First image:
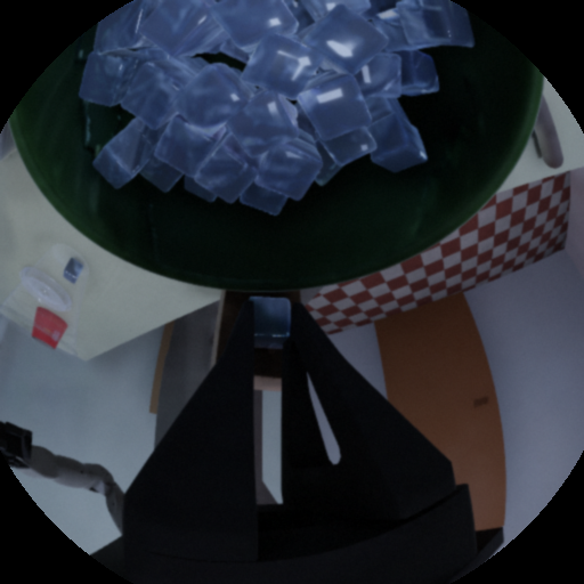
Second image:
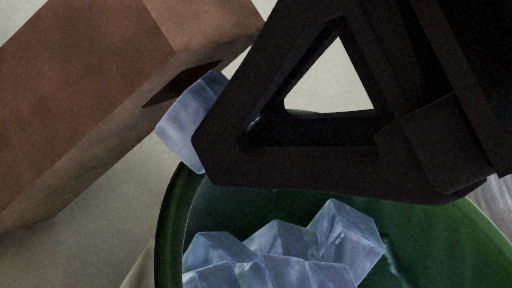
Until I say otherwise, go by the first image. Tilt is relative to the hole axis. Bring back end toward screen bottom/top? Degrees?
Toward screen top, 6°
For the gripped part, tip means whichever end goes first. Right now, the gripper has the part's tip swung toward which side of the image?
Right
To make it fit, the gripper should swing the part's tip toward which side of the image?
Left
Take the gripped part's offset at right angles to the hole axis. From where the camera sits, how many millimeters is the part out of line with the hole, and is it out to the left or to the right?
3 mm, to the right
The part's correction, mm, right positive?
-3 mm
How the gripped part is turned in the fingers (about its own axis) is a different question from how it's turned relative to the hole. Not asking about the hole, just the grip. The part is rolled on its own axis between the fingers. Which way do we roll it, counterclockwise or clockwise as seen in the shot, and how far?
Clockwise, 3°
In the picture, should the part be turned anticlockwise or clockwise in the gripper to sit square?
clockwise
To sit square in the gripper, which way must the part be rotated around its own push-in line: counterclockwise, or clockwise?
It must be rotated clockwise, by 3 degrees.
